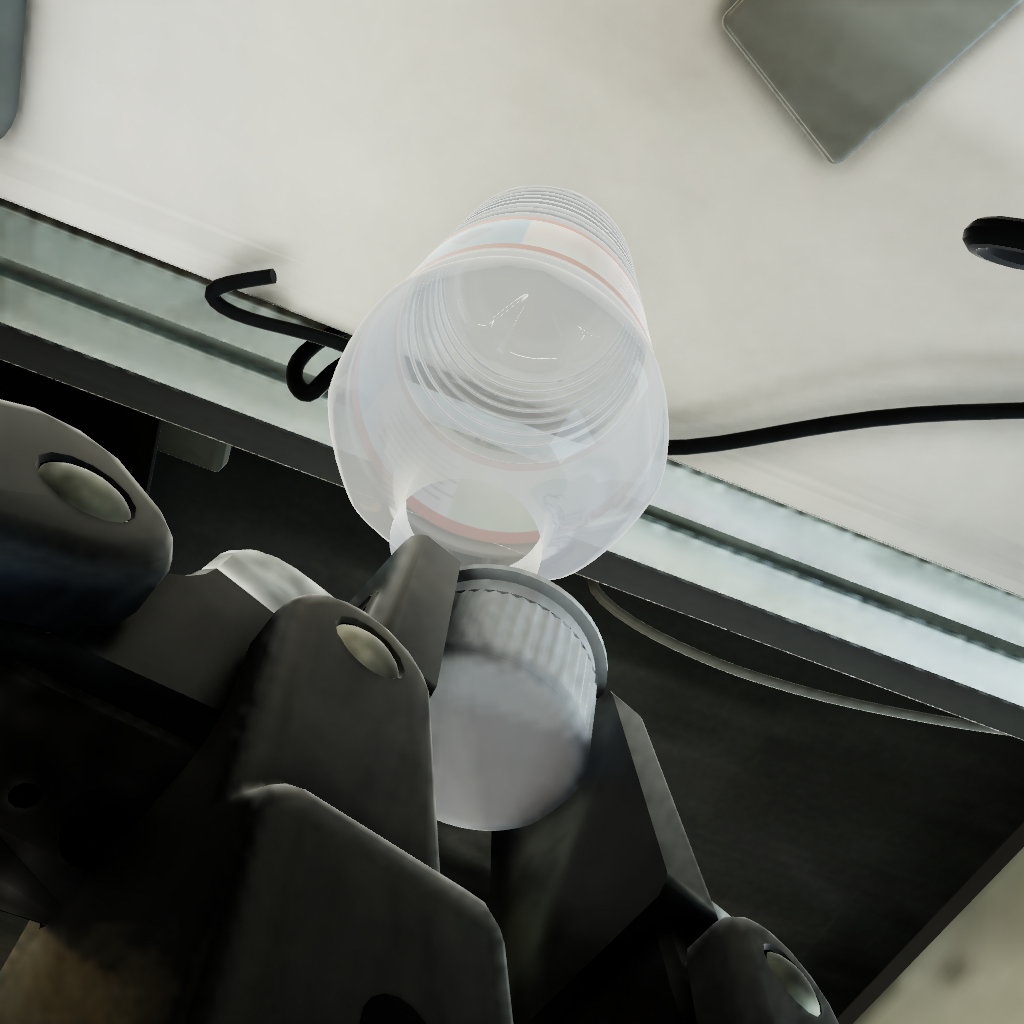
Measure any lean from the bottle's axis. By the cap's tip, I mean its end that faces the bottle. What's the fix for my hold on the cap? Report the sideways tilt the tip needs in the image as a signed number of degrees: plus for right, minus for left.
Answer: -5°
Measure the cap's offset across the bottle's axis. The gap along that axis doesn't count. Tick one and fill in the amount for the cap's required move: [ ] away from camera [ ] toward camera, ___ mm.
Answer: Toward camera, 2.8 mm
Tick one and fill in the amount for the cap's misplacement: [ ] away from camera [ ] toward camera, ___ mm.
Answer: Away from camera, 2.8 mm
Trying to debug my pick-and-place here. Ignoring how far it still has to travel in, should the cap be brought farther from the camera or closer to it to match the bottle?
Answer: Closer
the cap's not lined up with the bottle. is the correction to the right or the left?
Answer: to the left
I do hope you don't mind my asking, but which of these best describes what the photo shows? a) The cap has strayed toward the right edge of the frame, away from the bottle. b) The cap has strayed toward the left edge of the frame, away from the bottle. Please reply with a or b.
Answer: a
